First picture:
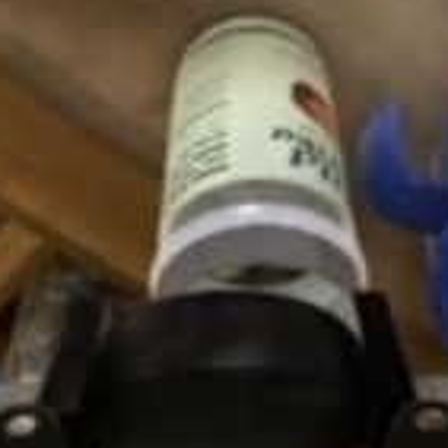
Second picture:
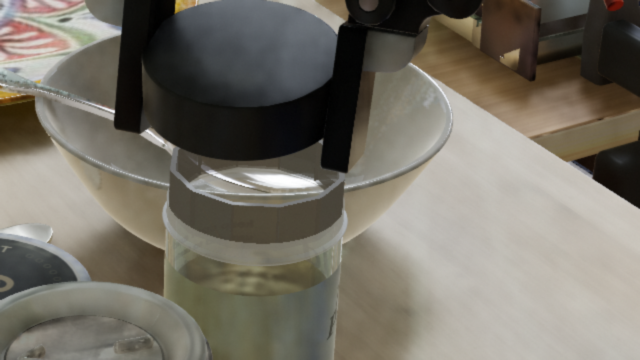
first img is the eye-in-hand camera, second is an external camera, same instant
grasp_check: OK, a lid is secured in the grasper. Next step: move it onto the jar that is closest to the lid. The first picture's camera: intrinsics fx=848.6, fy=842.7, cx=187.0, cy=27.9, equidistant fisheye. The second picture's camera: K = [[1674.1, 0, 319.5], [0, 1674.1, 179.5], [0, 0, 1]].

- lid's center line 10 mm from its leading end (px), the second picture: (243, 68)
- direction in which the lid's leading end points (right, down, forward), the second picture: [-0.03, 0.80, 0.60]
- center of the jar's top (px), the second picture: (258, 163)
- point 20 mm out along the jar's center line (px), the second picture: (262, 92)
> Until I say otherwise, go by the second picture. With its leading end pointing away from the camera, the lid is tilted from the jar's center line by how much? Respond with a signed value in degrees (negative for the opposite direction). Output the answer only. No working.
9.1
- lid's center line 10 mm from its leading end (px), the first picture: (227, 411)
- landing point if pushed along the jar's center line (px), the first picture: (228, 317)
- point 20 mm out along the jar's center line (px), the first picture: (262, 413)
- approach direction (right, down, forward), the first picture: [0.04, -0.44, 0.90]
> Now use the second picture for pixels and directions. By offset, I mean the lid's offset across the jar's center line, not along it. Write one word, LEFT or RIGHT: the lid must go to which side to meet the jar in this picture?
RIGHT
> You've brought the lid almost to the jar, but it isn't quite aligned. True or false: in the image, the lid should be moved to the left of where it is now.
False
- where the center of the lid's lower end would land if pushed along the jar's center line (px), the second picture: (241, 148)
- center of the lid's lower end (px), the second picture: (243, 101)
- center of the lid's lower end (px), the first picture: (227, 366)
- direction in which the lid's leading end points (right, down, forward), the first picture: [0.03, -0.58, 0.81]
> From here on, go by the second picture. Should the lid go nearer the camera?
Yes
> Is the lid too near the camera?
No
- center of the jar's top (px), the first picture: (260, 338)
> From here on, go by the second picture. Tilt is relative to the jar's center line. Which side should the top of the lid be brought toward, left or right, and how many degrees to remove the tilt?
Right, 2.2°
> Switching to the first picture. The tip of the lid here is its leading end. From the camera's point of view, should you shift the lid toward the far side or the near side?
The far side
